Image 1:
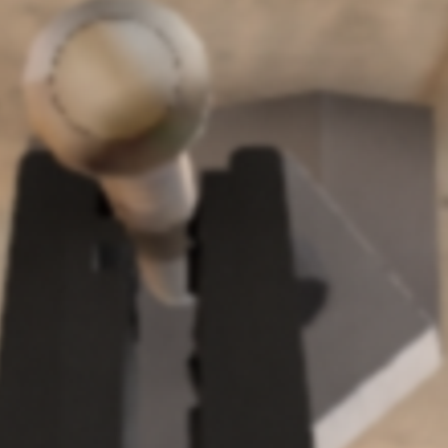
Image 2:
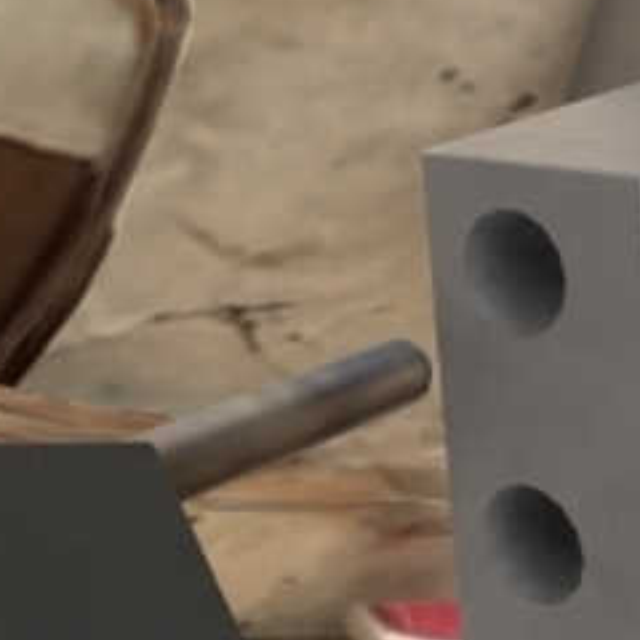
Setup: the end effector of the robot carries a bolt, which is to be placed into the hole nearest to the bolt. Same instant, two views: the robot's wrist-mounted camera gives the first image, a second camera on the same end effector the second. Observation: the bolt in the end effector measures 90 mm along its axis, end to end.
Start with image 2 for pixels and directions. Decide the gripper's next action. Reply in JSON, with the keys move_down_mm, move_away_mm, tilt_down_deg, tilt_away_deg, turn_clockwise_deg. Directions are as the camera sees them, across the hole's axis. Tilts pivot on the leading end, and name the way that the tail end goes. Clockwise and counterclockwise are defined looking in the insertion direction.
{"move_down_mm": -3.8, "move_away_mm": -7.2, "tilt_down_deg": 1, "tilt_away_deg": 6, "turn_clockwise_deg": 0}
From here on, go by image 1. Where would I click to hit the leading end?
(178, 277)
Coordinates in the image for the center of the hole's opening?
(273, 282)
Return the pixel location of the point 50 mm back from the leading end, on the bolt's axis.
(154, 198)
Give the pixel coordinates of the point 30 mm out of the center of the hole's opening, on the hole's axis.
(237, 234)
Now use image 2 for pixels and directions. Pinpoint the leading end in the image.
(412, 368)
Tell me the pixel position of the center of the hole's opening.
(513, 273)
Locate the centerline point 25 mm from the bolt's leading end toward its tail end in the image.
(192, 456)
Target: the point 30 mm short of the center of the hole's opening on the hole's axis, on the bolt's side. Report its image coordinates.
(236, 386)
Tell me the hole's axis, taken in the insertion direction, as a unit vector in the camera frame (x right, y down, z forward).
[0.66, -0.23, 0.72]
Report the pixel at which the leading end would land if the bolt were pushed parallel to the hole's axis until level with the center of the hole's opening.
(473, 341)
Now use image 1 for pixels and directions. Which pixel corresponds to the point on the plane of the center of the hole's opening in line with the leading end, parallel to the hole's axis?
(189, 287)
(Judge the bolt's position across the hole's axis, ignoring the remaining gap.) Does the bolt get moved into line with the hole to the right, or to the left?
right
